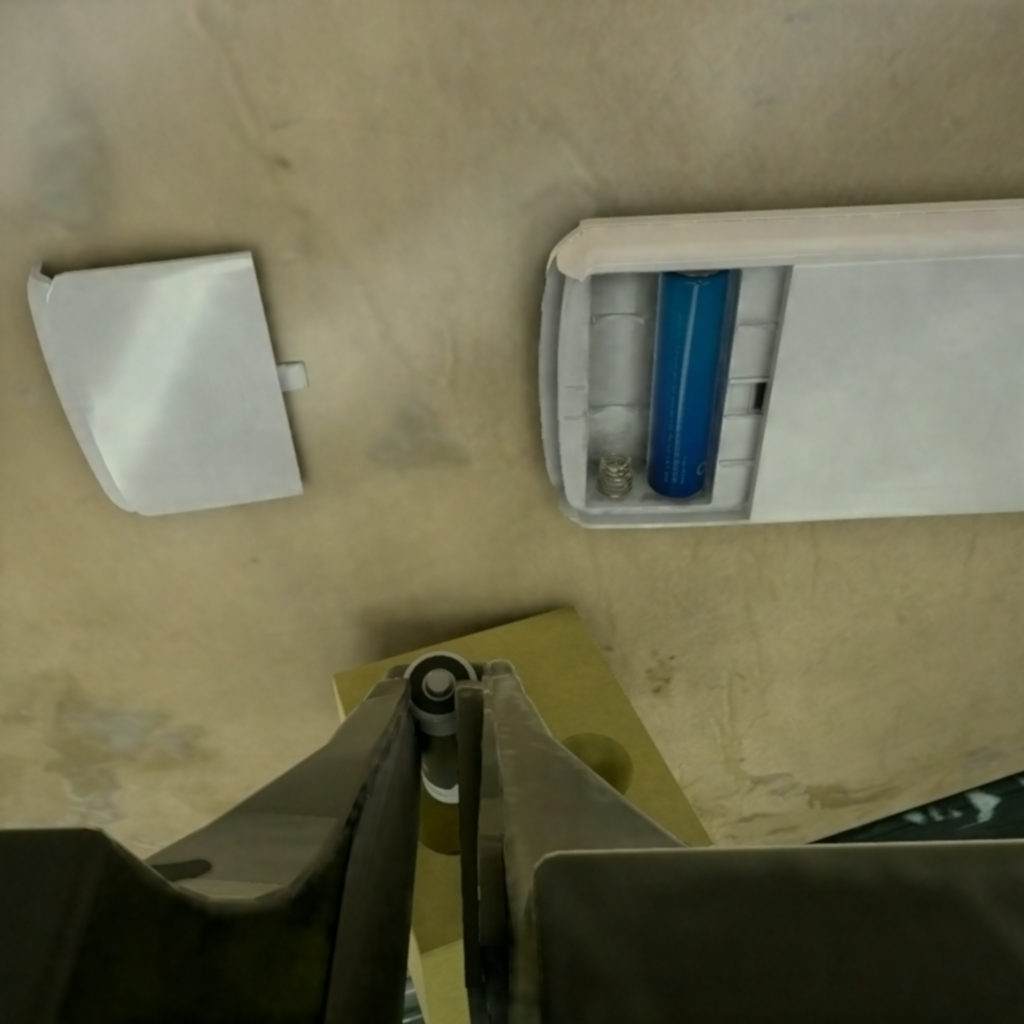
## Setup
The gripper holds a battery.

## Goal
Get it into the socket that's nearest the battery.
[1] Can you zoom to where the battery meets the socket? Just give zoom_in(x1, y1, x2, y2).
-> zoom_in(240, 570, 580, 910)
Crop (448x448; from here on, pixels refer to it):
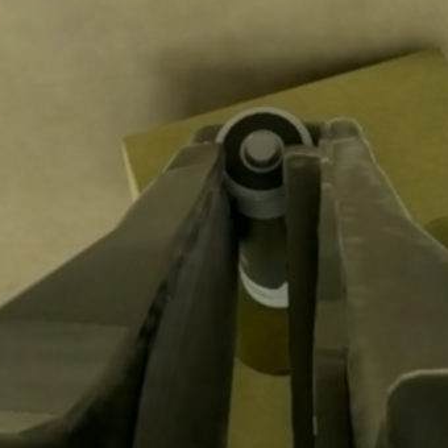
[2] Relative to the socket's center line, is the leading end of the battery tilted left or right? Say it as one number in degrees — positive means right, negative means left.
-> 1
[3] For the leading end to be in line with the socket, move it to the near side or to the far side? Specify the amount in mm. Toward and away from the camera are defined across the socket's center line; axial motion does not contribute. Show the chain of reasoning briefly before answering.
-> Leading end at [280, 268], socket at [283, 321]
Gap along the axis ≈ 5.2 mm
Pushed straight in, it lands at [282, 291]
Its miss has a component of 30.6 px to the far side
Scale that way ≈ 6.59 px/mm
Offset = 30.6 / 6.59 = 4.6 mm
So: Near side, 4.6 mm
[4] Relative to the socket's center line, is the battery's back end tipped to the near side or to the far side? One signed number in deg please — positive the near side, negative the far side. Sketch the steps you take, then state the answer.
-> Leading end at [280, 268]
30 mm back along its center line: [268, 191]
If it were straight, that would be at [270, 122]
The difference has a component of 61.2 px to the near side
At about 6.92 px/mm, that's 61.2 / 6.92 = 8.8 mm
Its back end leans asin(8.8 / 30) = 17° that way, so its leading end points to the far side
So: 17
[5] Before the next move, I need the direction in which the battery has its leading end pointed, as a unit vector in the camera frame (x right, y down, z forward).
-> [-0.01, 0.52, 0.85]
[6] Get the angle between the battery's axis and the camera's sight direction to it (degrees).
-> 17°
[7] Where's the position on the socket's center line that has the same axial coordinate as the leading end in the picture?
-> [281, 299]
